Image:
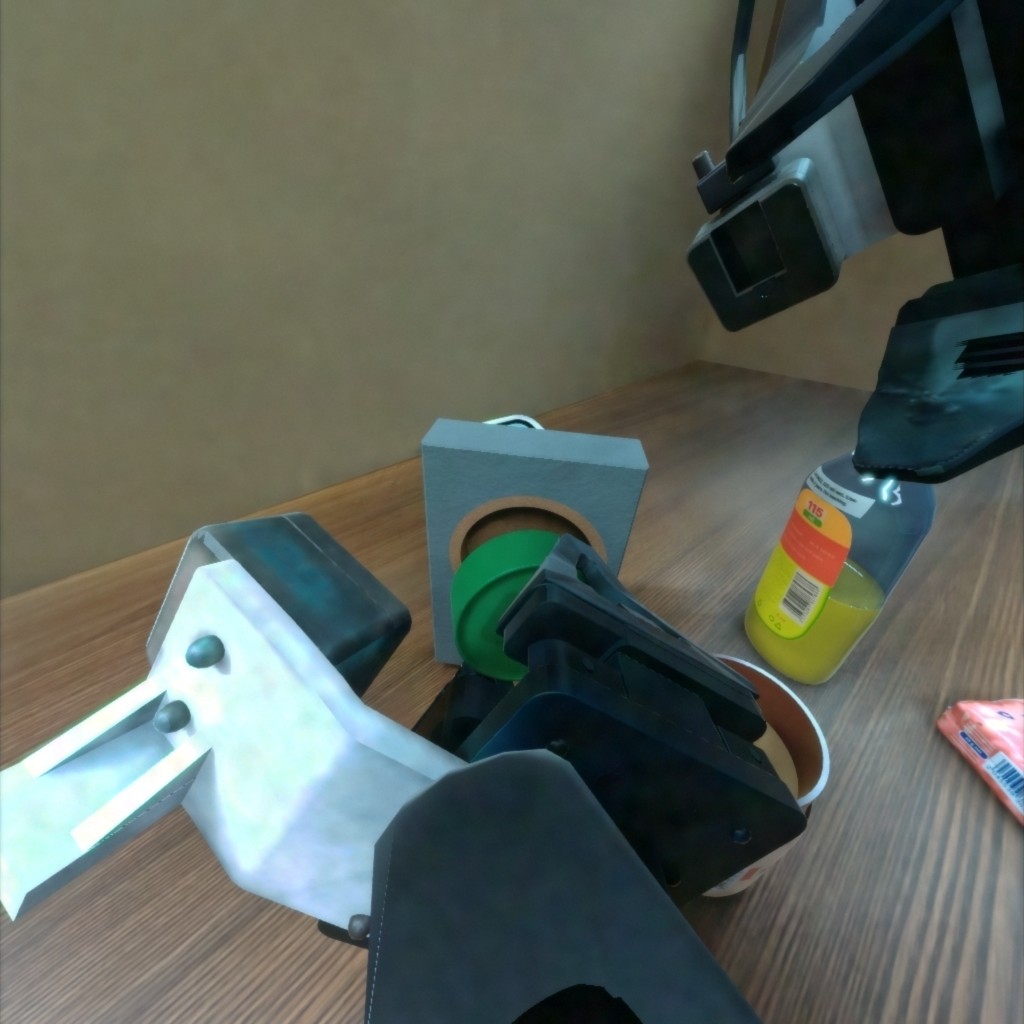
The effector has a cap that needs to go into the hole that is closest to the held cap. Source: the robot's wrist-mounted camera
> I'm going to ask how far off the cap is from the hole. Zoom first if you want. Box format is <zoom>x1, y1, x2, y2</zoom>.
<zoom>380, 430, 620, 670</zoom>
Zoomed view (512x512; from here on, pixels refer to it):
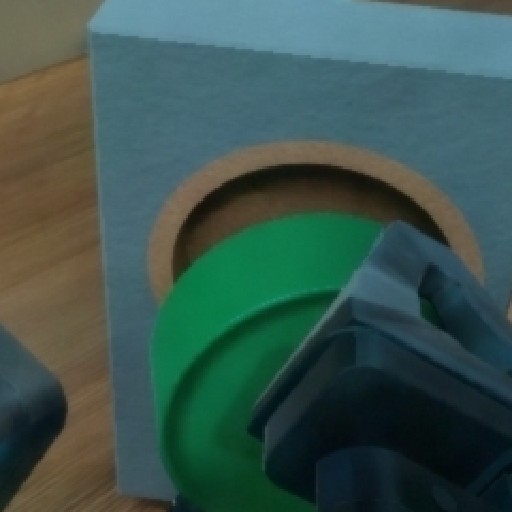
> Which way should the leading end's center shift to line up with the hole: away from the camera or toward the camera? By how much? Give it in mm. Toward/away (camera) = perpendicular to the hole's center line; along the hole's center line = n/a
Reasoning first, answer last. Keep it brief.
Leading end at (304, 343), hole at (312, 283)
Gap along the axis ≈ 19.7 mm
Pushed straight in, it lands at (312, 284)
Its miss has a component of 0.6 px away from the camera
Scale that way ≈ 3.2 px/mm
Offset = 0.6 / 3.2 = 0.2 mm
Answer: Toward, 0.2 mm
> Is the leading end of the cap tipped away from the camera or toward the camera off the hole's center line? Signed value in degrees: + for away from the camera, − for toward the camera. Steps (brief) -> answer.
Leading end at (304, 343)
10 mm back along its center line: (313, 374)
If it were straight, that would be at (299, 377)
The difference has a component of 3.4 px toward the camera
At about 3.35 px/mm, that's 3.4 / 3.35 = 1.0 mm
Its rear end leans asin(1.0 / 10) = 6° that way, so its leading end points away from the camera
Answer: 6
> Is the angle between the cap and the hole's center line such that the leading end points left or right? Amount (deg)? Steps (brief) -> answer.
Leading end at (304, 343)
10 mm back along its center line: (313, 374)
If it were straight, that would be at (299, 377)
The difference has a component of 13.3 px right
At about 4.78 px/mm, that's 13.3 / 4.78 = 2.8 mm
Its rear end leans asin(2.8 / 10) = 16° that way, so its leading end points left
Answer: Left, 16 degrees
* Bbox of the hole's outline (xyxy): [171, 164, 457, 384]
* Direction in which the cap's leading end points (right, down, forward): [-0.17, -0.48, 0.86]
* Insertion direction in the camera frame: [0.12, -0.55, 0.83]
